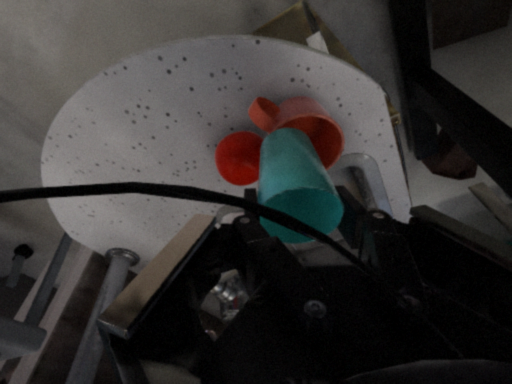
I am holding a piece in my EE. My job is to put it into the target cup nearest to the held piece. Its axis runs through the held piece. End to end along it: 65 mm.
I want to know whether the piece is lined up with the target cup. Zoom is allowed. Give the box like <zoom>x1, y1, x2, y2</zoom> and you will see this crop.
<zoom>150, 60, 360, 270</zoom>
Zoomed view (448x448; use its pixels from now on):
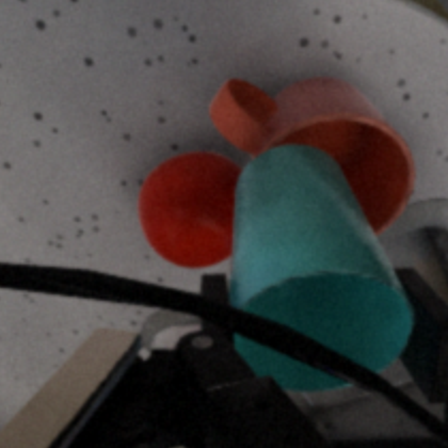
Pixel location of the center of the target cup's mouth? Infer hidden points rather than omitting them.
(330, 191)
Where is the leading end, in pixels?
(289, 190)
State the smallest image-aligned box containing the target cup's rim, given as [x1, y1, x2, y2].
[252, 120, 408, 249]
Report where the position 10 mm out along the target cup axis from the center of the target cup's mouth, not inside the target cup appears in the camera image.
(334, 208)
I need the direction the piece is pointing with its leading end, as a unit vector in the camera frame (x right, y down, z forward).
[-0.04, -0.70, 0.71]
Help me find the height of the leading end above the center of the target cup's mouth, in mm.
3.0 mm
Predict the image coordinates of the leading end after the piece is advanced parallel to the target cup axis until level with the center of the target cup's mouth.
(288, 185)
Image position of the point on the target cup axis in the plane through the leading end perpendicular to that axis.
(331, 196)
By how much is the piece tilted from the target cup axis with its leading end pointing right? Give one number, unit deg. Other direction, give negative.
-1
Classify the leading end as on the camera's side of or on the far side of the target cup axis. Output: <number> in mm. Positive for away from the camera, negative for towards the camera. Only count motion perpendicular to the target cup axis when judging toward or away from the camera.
-6.4
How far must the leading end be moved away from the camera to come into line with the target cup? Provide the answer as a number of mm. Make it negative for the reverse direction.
6.4
